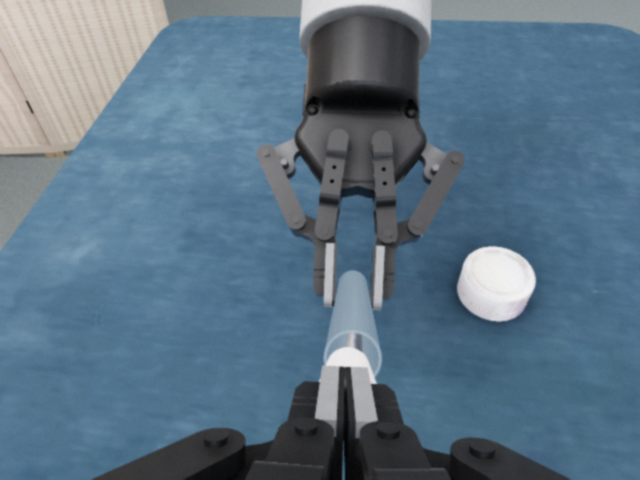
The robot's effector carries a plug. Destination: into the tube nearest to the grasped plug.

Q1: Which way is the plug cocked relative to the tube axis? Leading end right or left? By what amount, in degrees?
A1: 0°
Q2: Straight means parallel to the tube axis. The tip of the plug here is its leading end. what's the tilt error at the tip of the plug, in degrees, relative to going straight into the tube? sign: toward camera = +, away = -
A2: +8°
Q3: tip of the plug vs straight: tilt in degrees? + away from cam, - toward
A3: -8°
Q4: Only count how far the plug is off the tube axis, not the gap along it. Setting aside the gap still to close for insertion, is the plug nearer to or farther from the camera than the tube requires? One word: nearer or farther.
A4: farther
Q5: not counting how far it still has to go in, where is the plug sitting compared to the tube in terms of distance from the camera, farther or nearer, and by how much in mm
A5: farther, 1.6 mm
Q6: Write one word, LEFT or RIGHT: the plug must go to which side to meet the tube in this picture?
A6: RIGHT
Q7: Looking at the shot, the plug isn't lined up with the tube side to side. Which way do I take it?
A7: Right
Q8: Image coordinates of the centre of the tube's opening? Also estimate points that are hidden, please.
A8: [352, 359]
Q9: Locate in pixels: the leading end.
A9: [348, 366]
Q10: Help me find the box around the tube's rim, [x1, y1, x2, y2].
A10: [327, 333, 378, 384]
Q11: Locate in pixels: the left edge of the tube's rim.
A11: [326, 358]
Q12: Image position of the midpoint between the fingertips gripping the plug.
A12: [344, 407]
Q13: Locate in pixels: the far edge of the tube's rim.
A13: [352, 384]
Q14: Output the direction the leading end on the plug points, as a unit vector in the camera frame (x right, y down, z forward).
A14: [0.06, -0.18, 0.98]
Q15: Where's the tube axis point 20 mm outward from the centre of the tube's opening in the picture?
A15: [353, 376]
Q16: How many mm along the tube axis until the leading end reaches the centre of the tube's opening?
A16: 4.1 mm
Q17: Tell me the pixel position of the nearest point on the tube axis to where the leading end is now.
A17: [352, 362]
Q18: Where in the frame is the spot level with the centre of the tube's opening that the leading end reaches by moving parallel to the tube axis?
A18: [348, 363]
